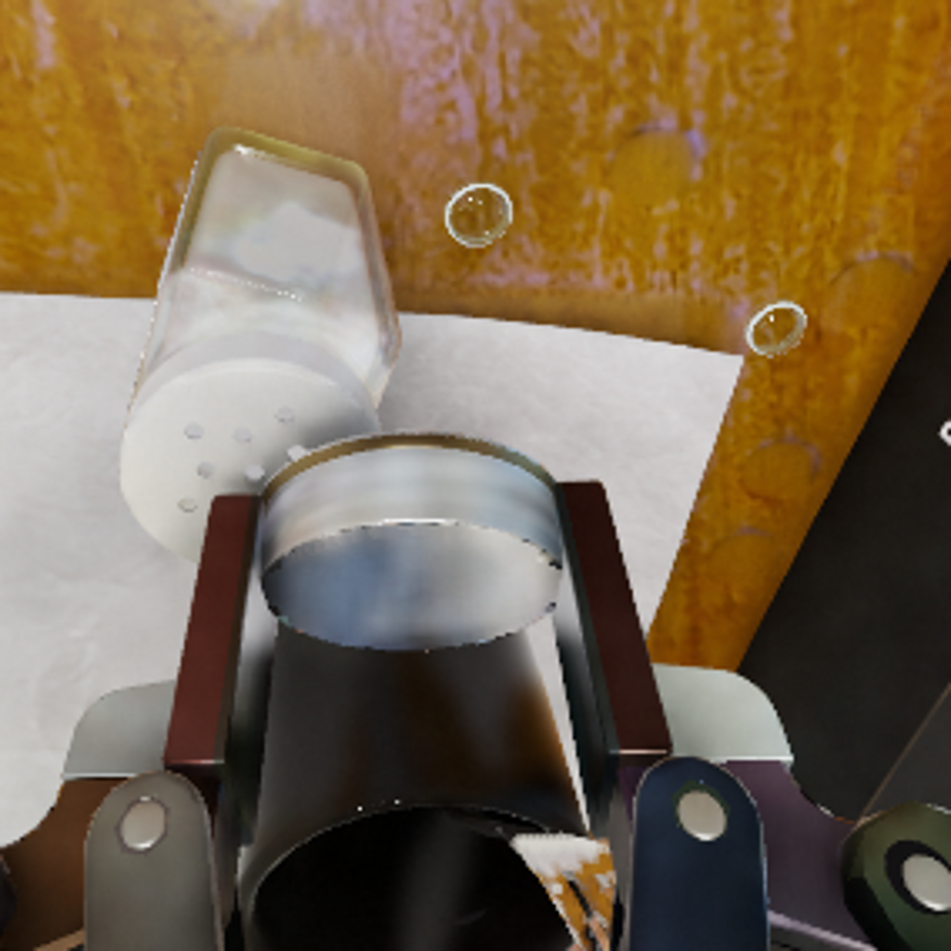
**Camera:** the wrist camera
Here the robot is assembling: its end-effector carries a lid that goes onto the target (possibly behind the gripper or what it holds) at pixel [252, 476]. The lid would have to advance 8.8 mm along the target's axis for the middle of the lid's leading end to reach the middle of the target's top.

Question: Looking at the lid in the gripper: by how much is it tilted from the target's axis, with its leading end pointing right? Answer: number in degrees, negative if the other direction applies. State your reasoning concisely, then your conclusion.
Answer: Leading end at [410, 510]
10 mm back along its center line: [412, 577]
If it were straight, that would be at [418, 560]
The difference has a component of 5.4 px left
At about 7.29 px/mm, that's 5.4 / 7.29 = 0.7 mm
Its rear end leans asin(0.7 / 10) = 4° that way, so its leading end points right
Answer: +4
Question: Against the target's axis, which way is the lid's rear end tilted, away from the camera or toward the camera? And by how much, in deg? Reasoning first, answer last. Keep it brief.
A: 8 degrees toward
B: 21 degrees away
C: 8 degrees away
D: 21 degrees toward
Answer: Leading end at [410, 510]
10 mm back along its center line: [412, 577]
If it were straight, that would be at [418, 560]
The difference has a component of 19.9 px away from the camera
At about 5.51 px/mm, that's 19.9 / 5.51 = 3.6 mm
Its rear end leans asin(3.6 / 10) = 21° that way, so its leading end points toward the camera
Answer: B
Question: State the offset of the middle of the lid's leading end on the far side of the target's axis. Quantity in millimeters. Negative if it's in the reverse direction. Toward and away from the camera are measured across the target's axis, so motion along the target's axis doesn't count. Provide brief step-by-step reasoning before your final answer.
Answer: Leading end at [410, 510], target at [252, 476]
Gap along the axis ≈ 8.8 mm
Pushed straight on, it lands at [403, 472]
Its miss has a component of 5.5 px away from the camera
Scale that way ≈ 5.23 px/mm
Offset = 5.5 / 5.23 = 1.1 mm
Answer: +1.1
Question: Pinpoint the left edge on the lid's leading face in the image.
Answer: [258, 510]
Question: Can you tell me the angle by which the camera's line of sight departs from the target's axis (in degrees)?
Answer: 39 degrees
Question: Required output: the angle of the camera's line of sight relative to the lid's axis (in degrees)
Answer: 62 degrees
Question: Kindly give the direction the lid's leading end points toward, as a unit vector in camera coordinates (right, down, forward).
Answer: [-0.01, -0.74, 0.68]
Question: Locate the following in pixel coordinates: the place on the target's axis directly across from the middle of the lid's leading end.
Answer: [250, 516]
